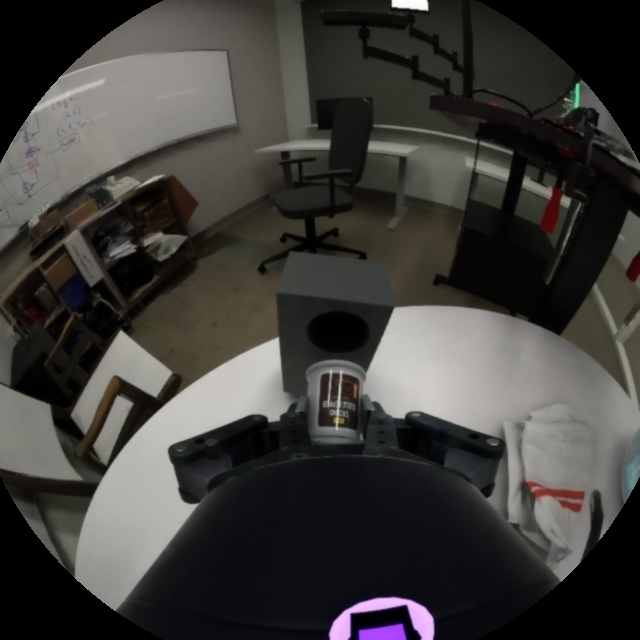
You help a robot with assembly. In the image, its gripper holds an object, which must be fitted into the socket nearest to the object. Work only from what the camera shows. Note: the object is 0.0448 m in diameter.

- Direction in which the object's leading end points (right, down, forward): [0.08, -0.76, 0.64]
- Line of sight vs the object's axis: 62°
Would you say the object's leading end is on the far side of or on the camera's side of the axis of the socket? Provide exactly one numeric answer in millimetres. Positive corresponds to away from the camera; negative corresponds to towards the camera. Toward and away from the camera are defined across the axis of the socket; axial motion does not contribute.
24.6
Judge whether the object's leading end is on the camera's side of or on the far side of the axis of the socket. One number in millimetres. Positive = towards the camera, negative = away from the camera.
-24.6
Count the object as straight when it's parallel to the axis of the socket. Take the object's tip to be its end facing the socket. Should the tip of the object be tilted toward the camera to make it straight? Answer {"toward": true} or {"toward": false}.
{"toward": false}
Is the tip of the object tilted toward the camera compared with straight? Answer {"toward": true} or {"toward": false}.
{"toward": true}
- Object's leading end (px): (336, 374)
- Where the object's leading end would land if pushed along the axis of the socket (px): (337, 354)
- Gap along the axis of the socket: 18.8 mm
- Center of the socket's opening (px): (338, 334)
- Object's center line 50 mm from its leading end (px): (332, 440)
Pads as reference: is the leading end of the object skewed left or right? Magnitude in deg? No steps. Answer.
Right, 3°
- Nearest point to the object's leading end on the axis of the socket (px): (337, 355)
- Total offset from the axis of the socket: 24.6 mm
